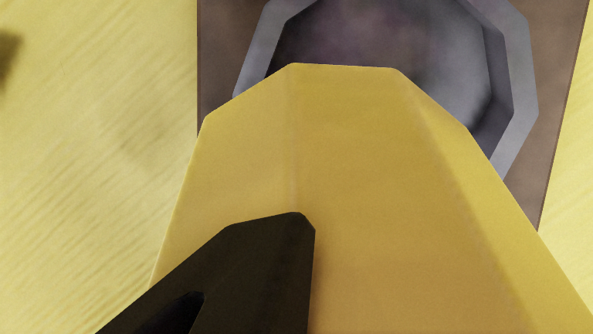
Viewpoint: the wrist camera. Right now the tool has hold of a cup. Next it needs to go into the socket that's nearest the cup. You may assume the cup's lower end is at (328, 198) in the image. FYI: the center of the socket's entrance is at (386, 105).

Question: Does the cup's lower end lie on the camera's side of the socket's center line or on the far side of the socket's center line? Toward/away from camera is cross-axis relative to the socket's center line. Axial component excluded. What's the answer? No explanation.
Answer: Far side

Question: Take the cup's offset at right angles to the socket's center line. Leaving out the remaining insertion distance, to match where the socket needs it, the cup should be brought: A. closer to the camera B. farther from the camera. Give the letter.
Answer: A

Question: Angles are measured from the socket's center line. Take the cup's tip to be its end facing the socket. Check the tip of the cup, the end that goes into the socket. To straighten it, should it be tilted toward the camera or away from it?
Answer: Away from it

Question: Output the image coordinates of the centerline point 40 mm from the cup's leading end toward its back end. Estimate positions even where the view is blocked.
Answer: (340, 298)

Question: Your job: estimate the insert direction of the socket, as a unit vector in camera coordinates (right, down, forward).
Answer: [0.00, -0.34, 0.94]

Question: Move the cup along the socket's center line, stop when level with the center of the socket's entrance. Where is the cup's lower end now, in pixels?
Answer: (323, 157)

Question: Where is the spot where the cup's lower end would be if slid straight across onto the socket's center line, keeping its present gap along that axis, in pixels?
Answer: (405, 137)

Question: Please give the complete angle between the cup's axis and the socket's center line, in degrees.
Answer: 8.9°
